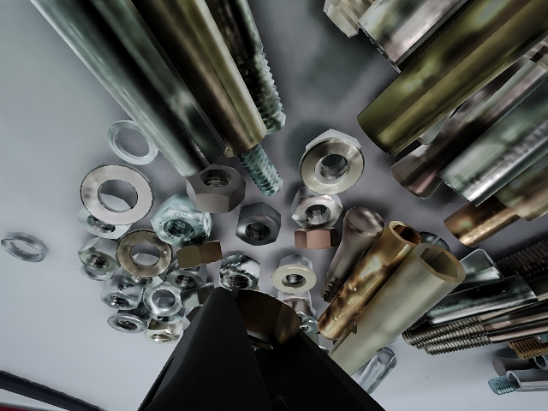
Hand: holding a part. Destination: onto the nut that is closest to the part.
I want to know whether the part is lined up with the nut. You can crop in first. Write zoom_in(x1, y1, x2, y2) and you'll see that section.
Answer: zoom_in(190, 150, 390, 350)
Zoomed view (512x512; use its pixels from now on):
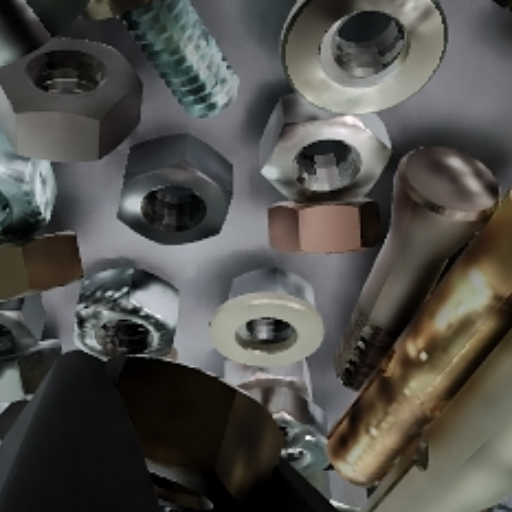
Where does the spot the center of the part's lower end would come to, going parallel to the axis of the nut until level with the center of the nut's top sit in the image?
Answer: [196, 193]
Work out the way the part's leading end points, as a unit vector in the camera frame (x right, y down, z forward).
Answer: [0.29, -0.73, 0.62]
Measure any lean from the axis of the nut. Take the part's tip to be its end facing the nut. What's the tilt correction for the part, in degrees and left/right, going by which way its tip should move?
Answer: 16° left
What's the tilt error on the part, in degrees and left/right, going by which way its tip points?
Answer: 16° right
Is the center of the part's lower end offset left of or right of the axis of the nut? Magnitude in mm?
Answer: right, 2.5 mm
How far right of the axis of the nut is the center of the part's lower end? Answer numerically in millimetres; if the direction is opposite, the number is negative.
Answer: 2.5
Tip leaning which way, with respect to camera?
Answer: Toward the camera.
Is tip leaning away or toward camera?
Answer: toward
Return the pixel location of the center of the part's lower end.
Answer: [186, 395]
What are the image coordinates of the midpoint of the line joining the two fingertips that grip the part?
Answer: [130, 448]
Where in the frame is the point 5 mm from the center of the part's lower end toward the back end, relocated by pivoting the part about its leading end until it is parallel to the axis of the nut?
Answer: [184, 455]
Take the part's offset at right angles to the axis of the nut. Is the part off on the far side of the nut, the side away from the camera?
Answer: No
